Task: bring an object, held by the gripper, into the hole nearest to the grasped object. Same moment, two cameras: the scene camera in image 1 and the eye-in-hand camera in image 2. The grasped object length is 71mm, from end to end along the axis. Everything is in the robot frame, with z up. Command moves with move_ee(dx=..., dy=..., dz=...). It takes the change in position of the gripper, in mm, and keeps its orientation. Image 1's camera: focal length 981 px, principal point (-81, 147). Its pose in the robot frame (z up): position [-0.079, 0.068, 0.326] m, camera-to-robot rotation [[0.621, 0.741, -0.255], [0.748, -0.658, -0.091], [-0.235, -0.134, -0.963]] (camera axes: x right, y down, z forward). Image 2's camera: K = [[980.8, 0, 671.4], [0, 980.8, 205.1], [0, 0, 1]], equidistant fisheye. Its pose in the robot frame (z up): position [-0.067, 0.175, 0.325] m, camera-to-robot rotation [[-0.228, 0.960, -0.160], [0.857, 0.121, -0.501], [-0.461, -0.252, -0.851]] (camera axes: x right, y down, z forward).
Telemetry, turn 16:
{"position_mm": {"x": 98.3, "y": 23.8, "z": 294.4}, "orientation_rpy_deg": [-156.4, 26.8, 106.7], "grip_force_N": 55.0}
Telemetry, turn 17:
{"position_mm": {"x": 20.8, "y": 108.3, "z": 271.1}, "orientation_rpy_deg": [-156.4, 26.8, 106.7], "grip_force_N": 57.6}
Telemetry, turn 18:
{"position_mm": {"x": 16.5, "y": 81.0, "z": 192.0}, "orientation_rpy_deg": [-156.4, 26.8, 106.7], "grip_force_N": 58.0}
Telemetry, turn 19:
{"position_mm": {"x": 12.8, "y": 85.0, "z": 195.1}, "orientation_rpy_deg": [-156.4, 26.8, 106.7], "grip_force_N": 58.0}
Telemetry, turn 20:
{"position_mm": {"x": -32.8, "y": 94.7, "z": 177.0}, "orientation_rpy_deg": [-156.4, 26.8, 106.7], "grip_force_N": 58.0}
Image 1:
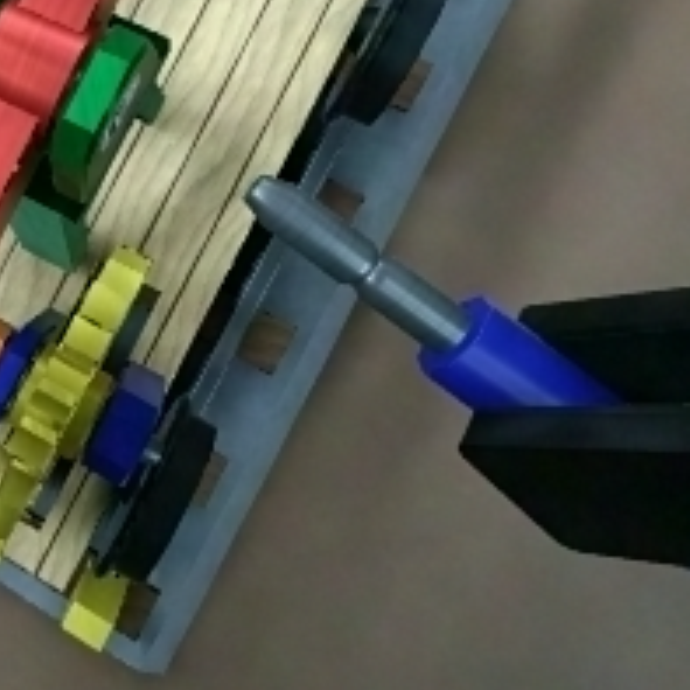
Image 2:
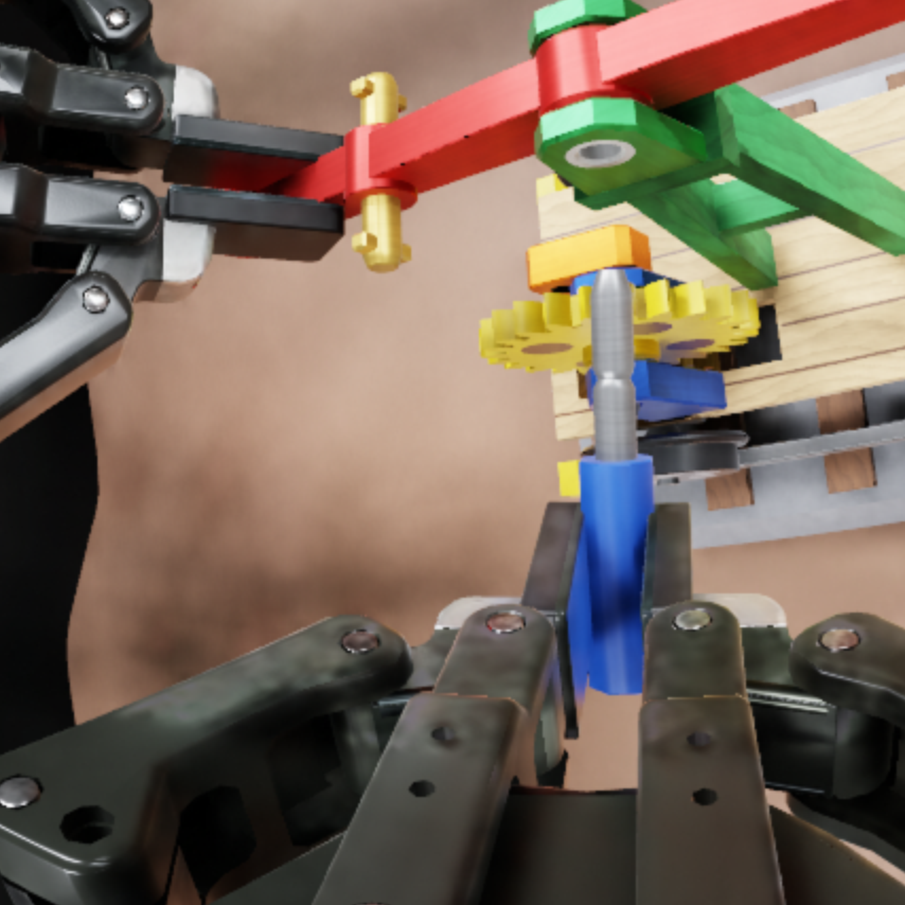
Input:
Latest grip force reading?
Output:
58.0 N
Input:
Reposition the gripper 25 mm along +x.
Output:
move_ee(dx=25.0, dy=0.0, dz=0.0)
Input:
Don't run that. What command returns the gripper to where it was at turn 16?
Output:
move_ee(dx=131.1, dy=-70.9, dz=117.4)
